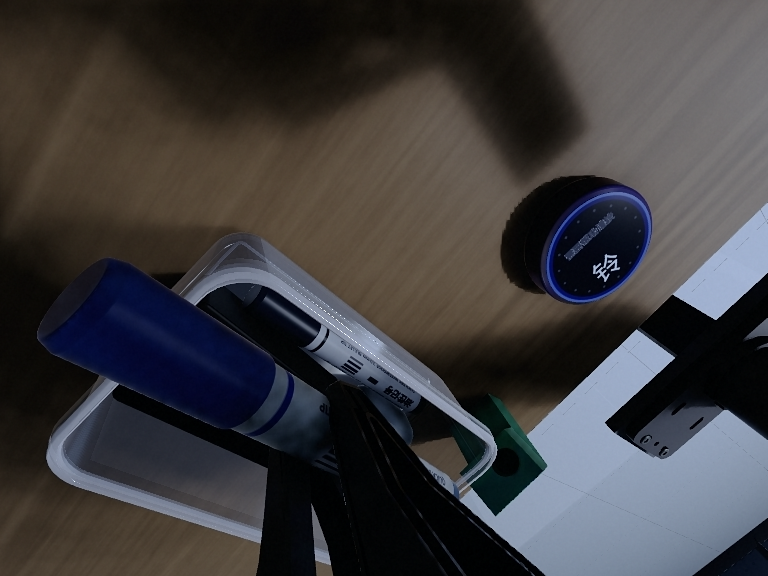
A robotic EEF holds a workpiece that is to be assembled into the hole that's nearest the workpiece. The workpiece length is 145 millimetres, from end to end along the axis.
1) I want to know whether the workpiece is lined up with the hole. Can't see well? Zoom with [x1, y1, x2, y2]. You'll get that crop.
[410, 416, 570, 576]
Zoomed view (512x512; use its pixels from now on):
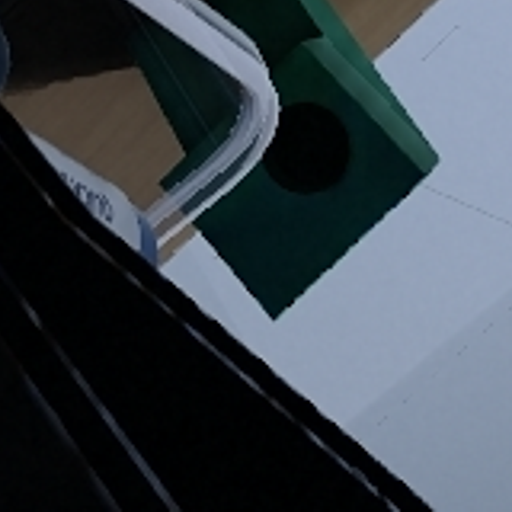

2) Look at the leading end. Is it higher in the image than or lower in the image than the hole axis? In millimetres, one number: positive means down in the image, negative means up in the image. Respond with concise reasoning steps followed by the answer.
Leading end at (104, 265), hole at (304, 148)
Gap along the axis ≈ 117.9 mm
Pushed straight in, it lands at (288, 154)
Its miss has a component of 7.2 px down in the image
Scale that way ≈ 5.51 px/mm
Offset = 7.2 / 5.51 = 1.3 mm
Answer: 1.3
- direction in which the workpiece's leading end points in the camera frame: [0.52, 0.55, 0.65]
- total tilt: 23°
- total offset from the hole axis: 3.5 mm
